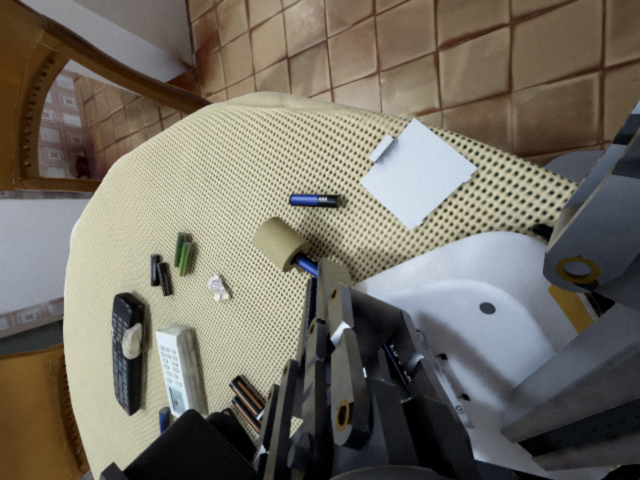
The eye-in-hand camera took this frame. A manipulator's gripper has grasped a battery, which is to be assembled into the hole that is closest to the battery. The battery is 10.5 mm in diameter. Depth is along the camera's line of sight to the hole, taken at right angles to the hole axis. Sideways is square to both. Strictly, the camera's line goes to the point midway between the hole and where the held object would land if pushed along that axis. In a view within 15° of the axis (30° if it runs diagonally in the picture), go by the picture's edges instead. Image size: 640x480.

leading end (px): [299, 258]
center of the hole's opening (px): [297, 257]
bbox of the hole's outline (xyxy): [290, 250, 303, 264]
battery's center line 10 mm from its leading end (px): [310, 265]
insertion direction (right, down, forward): [-0.74, -0.61, 0.29]
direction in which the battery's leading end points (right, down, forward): [-0.83, -0.52, 0.20]
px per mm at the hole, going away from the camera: 0.4
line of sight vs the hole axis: 71.9 deg
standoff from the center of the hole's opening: 2 mm
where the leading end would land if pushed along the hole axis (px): [297, 256]
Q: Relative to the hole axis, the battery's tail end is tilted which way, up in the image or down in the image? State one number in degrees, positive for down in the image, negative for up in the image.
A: -7.8
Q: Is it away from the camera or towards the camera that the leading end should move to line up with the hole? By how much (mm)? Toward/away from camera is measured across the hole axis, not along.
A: Hard to tell from this view: somewhere between 2 mm towards and 9 mm away. A closer look or another angle would help.
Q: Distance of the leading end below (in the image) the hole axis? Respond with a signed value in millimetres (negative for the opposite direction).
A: -1
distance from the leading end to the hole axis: 1 mm
